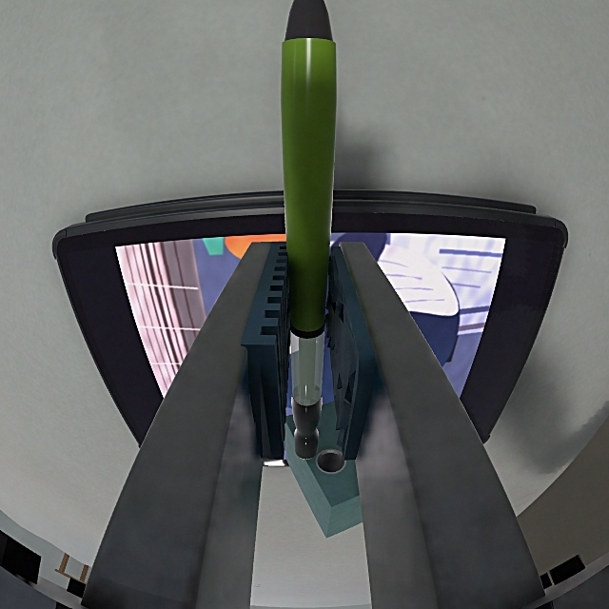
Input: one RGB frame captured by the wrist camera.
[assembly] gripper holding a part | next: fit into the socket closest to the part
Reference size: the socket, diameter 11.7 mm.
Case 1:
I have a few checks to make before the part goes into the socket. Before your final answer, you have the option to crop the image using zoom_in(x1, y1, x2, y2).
zoom_in(240, 370, 380, 510)
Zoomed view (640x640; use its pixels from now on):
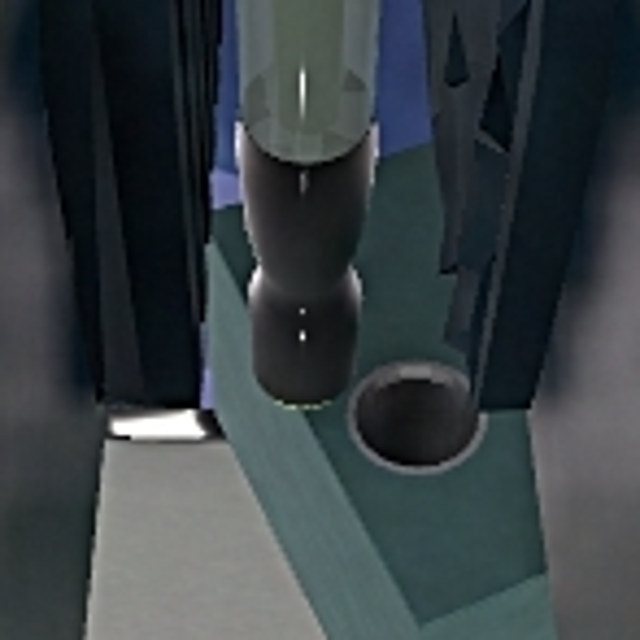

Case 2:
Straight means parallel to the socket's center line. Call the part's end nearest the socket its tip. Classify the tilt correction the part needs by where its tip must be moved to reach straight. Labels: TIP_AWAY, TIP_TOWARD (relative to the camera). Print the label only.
TIP_TOWARD

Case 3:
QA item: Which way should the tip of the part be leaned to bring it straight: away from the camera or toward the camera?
The tip should be leaned 8° toward the camera.
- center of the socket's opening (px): (416, 415)
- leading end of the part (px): (304, 368)
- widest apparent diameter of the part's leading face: 104 px
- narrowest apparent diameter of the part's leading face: 89 px
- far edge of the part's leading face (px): (308, 324)
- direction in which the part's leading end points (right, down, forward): [0.00, 0.80, 0.60]
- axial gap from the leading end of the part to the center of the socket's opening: 8 mm
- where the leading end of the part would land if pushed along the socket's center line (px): (304, 414)
